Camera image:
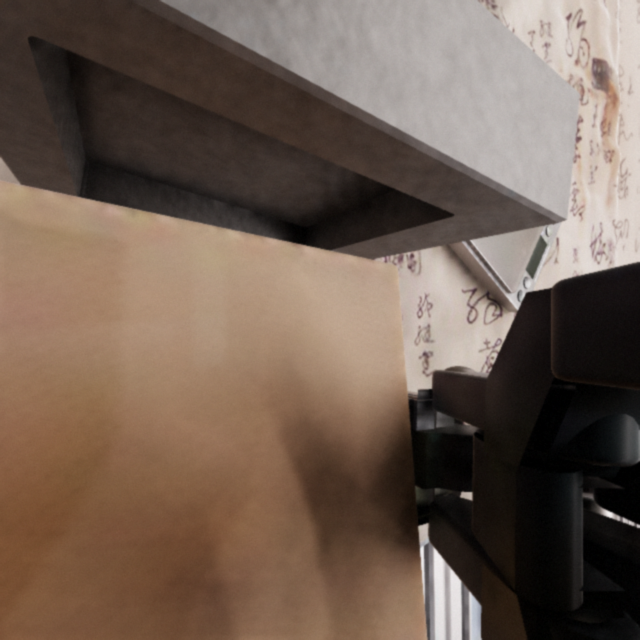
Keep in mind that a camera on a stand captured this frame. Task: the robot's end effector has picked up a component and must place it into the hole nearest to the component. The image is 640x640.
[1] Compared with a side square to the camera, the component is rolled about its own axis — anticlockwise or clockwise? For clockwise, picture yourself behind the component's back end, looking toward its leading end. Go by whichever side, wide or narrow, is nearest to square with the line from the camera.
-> Clockwise
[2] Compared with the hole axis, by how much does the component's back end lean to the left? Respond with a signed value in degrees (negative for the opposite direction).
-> -6.1
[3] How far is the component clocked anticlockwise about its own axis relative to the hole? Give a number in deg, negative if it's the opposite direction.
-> -1.1
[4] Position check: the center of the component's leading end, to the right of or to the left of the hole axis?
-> Left
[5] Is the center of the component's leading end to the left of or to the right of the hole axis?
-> Left
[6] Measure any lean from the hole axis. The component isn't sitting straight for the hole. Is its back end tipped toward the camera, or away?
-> Toward
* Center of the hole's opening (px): (240, 207)
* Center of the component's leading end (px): (184, 286)
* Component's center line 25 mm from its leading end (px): (179, 416)
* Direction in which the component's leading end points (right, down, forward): [-0.03, -0.98, 0.20]
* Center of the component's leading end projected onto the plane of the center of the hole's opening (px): (198, 196)
